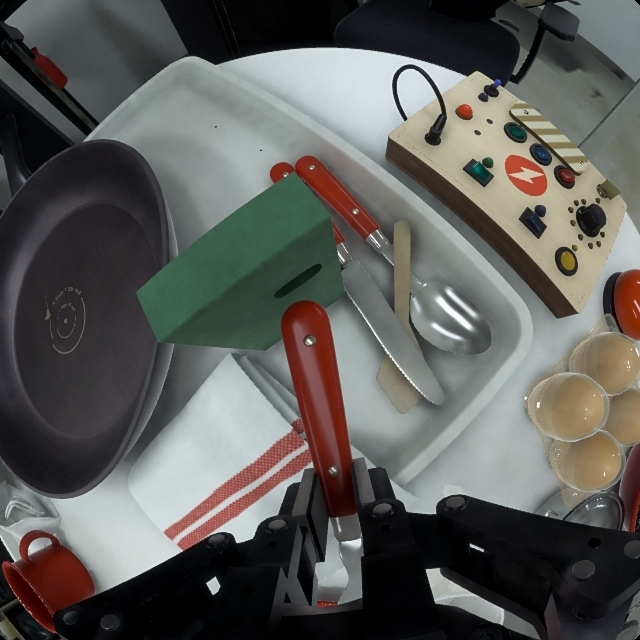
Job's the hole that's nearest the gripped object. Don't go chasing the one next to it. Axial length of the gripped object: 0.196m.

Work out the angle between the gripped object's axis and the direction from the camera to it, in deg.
75°

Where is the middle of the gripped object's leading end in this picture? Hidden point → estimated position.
[300, 301]

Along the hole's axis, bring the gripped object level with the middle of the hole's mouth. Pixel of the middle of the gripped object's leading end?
[291, 287]

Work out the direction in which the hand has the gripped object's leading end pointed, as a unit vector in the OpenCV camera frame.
[-0.20, -0.96, 0.19]

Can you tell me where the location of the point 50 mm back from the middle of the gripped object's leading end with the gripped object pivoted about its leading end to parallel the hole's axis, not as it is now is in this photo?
[373, 406]

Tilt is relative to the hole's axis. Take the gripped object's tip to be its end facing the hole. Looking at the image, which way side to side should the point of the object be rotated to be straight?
Left

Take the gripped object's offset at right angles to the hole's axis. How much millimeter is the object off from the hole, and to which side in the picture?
3.7 mm to the left

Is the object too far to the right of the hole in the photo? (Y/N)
N

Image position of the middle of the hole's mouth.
[298, 281]

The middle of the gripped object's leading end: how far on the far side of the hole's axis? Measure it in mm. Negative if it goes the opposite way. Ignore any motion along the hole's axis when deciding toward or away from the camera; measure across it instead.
+1.6

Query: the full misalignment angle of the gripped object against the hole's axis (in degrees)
23°
